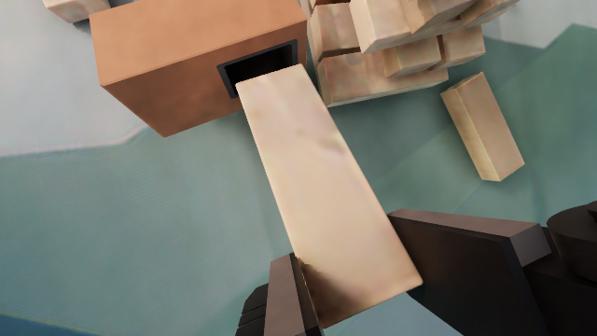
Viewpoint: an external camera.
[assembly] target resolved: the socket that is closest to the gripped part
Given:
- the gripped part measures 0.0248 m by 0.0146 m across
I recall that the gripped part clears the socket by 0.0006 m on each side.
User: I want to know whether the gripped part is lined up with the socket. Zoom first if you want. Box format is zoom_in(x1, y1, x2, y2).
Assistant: zoom_in(100, 6, 430, 336)
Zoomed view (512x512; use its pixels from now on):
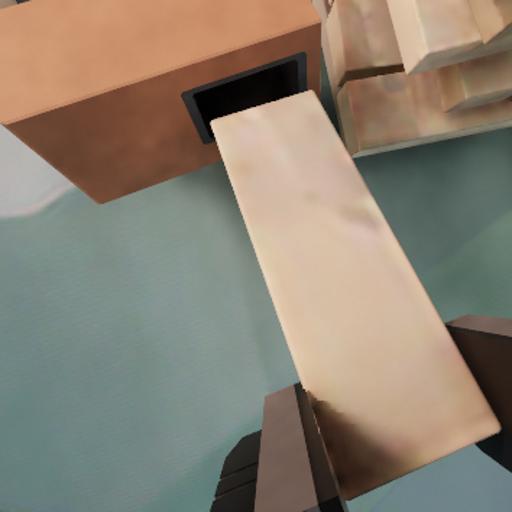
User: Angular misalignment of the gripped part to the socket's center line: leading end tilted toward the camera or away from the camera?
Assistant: away
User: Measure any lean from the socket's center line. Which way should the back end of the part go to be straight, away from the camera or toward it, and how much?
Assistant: Away from the camera, 6.0 degrees.
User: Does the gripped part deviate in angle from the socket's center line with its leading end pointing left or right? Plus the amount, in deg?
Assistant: right, 1.2 degrees
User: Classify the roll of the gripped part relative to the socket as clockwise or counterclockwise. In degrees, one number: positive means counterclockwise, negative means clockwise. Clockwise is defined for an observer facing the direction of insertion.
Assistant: -0.7
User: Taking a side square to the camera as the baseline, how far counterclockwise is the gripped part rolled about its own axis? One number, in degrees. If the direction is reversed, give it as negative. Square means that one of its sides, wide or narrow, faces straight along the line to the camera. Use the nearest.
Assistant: -9.8
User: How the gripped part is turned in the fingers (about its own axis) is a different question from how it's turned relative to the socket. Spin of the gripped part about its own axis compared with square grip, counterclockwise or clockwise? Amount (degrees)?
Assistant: counterclockwise, 1.1 degrees
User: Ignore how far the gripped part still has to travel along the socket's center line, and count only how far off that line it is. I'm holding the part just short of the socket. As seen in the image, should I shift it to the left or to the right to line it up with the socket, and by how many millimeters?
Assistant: To the left, 1 mm
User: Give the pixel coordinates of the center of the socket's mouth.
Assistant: (251, 101)
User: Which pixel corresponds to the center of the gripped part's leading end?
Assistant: (266, 127)
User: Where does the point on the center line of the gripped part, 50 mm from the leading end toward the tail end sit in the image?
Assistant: (349, 314)
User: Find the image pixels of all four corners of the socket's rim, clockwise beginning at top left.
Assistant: (191, 94), (297, 58), (299, 107), (210, 139)
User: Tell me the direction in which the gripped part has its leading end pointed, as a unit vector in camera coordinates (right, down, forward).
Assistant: [-0.36, -0.84, 0.42]
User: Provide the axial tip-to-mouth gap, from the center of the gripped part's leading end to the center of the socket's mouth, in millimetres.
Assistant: 9 mm
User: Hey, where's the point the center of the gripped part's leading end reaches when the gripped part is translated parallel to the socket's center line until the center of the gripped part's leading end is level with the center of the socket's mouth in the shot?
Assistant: (253, 100)
